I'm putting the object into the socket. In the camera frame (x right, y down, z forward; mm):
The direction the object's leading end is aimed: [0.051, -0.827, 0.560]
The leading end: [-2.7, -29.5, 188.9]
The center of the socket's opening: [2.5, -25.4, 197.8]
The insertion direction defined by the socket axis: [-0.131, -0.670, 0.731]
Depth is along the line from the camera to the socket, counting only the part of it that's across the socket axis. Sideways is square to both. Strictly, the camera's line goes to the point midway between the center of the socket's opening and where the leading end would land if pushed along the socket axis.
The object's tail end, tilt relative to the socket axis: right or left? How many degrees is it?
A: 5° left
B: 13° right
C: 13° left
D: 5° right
C
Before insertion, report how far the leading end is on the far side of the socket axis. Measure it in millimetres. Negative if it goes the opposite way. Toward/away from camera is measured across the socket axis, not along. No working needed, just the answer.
-10
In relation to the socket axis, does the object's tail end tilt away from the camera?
yes
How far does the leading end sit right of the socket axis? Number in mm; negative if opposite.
-4
